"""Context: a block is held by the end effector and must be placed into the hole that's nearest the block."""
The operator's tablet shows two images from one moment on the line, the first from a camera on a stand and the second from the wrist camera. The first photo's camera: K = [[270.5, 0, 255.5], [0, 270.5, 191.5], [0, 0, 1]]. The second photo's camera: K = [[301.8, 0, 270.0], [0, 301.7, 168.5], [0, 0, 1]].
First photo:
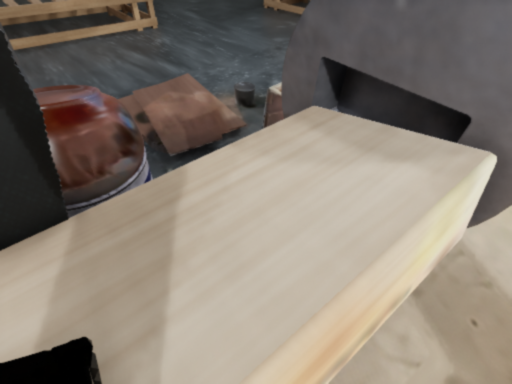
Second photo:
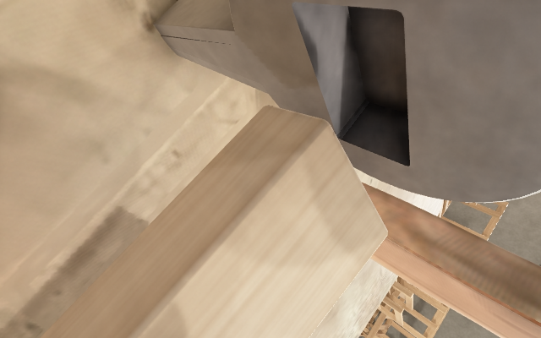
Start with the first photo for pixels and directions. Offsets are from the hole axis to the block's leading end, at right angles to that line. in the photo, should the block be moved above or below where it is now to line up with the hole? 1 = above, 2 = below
1
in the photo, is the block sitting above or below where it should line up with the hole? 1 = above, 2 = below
2
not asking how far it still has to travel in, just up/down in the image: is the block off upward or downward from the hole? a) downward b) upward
a
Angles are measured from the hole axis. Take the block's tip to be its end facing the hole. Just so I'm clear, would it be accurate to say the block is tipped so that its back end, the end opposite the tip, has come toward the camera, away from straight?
No
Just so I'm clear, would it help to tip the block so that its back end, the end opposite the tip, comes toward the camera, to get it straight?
Yes
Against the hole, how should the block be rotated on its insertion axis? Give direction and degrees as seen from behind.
Clockwise 13°
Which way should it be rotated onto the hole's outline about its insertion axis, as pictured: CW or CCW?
CW
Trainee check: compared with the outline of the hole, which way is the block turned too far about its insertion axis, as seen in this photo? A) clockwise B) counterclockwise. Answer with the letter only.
B
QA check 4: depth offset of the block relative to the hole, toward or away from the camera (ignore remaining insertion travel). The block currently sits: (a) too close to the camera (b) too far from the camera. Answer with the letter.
a
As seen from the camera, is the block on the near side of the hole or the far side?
near
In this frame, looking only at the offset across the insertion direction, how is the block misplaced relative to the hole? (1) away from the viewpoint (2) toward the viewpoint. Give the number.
2
